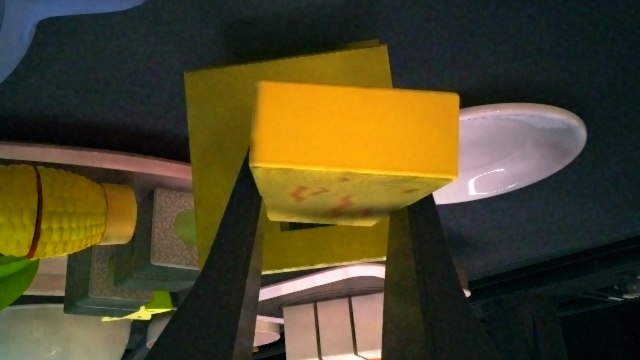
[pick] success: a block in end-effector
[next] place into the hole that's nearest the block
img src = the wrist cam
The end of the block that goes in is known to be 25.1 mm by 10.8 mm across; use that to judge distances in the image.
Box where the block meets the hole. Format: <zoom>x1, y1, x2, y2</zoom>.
<zoom>140, 60, 400, 320</zoom>
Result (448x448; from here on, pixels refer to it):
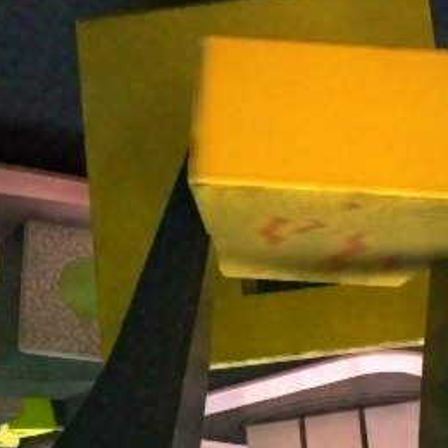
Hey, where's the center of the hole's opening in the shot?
(325, 244)
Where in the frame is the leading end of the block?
(312, 243)
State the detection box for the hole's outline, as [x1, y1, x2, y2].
[233, 193, 418, 296]
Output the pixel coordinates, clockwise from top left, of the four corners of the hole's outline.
(233, 214), (407, 193), (418, 274), (242, 296)
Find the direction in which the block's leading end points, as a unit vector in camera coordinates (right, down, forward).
[-0.05, 0.15, 0.99]
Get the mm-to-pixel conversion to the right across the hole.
6.5
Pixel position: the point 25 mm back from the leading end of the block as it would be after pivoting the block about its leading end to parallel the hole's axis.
(297, 216)
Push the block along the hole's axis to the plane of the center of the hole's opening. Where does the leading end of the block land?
(318, 253)
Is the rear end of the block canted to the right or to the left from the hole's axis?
Right
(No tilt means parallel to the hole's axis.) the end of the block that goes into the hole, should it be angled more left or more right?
right
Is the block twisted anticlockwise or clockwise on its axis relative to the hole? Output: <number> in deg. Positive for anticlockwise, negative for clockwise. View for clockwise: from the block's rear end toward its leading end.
-10
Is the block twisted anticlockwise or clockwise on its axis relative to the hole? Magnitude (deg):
Clockwise, 10°
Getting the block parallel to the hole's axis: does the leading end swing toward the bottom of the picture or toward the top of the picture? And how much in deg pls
Down, 1°
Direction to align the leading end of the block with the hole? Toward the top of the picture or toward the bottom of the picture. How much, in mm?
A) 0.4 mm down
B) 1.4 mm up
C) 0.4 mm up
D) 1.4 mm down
B
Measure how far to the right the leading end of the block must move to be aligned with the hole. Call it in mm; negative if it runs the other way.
1.1
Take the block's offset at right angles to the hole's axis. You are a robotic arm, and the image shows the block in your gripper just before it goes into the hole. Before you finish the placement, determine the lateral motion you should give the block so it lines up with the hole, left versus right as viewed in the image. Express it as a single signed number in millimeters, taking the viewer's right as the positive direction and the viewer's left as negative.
+1.1 mm
